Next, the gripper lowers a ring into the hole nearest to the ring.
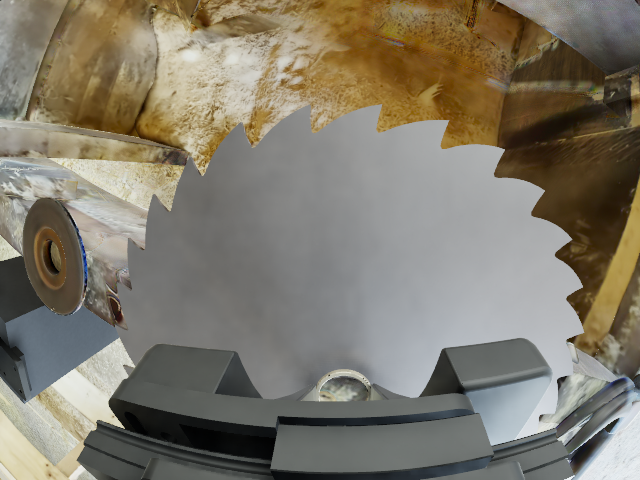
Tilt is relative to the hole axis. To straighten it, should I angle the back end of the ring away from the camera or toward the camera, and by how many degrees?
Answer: Away from the camera, 5 degrees
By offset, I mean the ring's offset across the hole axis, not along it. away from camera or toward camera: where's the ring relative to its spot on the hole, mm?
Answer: toward camera, 8 mm
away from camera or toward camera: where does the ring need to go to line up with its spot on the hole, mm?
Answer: away from camera, 8 mm
